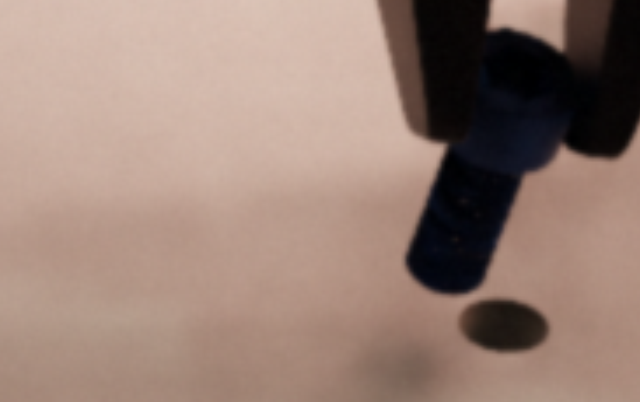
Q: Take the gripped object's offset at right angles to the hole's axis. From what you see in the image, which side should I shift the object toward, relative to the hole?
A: The right

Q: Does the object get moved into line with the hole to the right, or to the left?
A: right

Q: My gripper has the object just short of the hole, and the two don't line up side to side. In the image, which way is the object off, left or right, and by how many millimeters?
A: Left, 6.6 mm

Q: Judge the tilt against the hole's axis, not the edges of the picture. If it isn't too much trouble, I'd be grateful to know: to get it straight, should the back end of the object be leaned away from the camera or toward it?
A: Away

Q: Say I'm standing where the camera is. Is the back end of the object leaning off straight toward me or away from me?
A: Toward

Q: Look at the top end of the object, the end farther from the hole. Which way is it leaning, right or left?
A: Right

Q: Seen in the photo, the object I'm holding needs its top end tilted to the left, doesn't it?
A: Yes
